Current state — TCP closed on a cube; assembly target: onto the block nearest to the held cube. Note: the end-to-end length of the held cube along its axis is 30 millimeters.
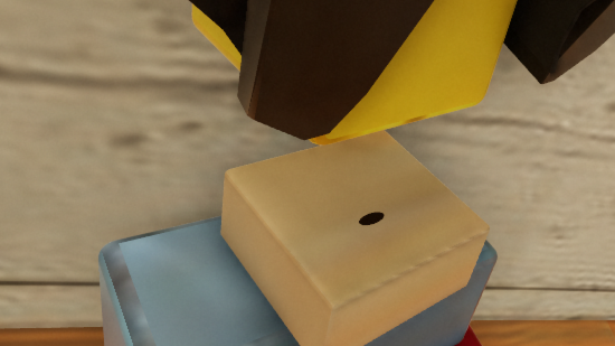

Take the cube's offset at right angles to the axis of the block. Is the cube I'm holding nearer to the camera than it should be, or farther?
It's farther than it should be.
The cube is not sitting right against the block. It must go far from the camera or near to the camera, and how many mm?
Near to the camera, by 2.5 mm.
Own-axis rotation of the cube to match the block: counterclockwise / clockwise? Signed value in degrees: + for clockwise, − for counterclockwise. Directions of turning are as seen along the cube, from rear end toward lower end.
1
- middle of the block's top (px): x=364, y=198
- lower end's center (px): x=343, y=70
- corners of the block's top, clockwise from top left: x=221, y=167, x=384, y=125, x=494, y=226, x=332, y=308
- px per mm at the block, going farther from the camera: 4.3
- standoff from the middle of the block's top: 19.8 mm
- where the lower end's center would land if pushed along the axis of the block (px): x=322, y=180
